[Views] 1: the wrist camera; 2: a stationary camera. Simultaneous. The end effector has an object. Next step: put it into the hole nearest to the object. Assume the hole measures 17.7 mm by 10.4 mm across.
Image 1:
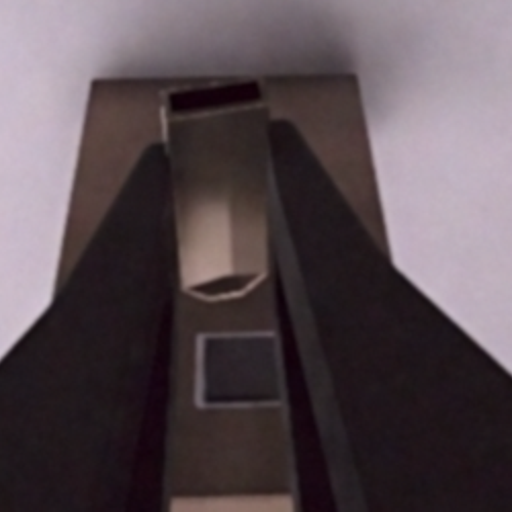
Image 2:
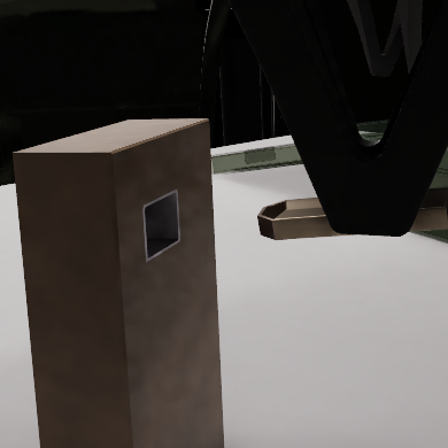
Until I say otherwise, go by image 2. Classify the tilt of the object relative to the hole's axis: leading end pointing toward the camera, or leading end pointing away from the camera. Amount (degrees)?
0°
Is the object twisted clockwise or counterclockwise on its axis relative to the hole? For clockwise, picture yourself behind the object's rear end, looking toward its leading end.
counterclockwise
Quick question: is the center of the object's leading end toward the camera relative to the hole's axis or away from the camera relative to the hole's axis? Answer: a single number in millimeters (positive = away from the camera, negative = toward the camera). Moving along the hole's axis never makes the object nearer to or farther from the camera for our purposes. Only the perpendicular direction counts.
5
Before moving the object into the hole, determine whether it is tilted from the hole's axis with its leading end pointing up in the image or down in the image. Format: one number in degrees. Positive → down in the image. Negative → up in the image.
5
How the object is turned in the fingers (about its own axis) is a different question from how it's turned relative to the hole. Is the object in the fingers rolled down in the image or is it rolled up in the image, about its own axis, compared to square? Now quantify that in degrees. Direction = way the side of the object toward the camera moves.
8° down
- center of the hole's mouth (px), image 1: (262, 367)
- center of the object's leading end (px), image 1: (223, 284)
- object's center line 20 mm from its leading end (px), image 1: (219, 193)
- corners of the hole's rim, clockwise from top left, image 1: (202, 337), (318, 334), (325, 400), (201, 404)
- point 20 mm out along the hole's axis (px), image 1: (263, 281)
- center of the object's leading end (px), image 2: (261, 221)
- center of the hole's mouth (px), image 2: (162, 224)
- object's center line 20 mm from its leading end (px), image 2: (359, 214)
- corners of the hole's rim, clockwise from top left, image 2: (144, 207), (176, 191), (178, 239), (147, 259)
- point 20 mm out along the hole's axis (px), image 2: (256, 226)
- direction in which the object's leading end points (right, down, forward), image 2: [-0.93, 0.05, 0.35]
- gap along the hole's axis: 20 mm
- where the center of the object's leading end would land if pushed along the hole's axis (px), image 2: (171, 219)
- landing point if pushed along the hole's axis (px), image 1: (225, 368)
